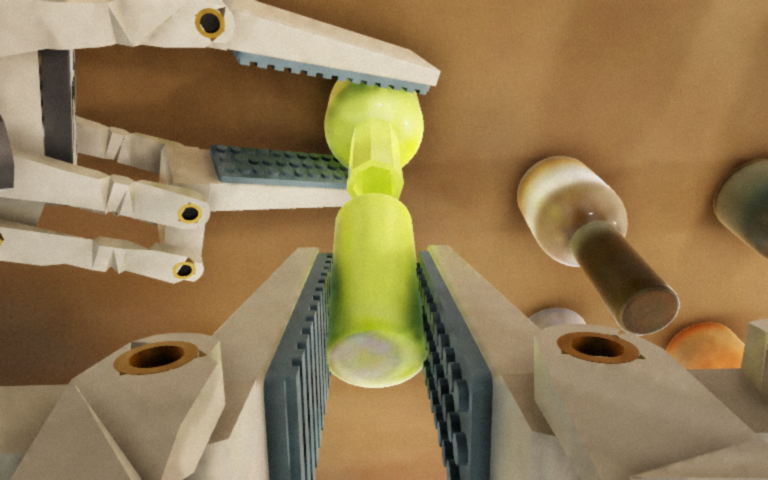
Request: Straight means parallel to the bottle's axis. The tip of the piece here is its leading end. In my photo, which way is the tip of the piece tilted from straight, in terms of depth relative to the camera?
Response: Toward the camera
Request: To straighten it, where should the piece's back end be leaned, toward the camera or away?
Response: It should be leaned toward the camera.
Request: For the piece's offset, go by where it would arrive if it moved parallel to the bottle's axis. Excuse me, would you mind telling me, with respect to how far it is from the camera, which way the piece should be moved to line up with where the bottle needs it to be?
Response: Nearer the camera
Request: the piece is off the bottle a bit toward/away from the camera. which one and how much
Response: away, 5.8 mm
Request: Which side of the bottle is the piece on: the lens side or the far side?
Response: the far side
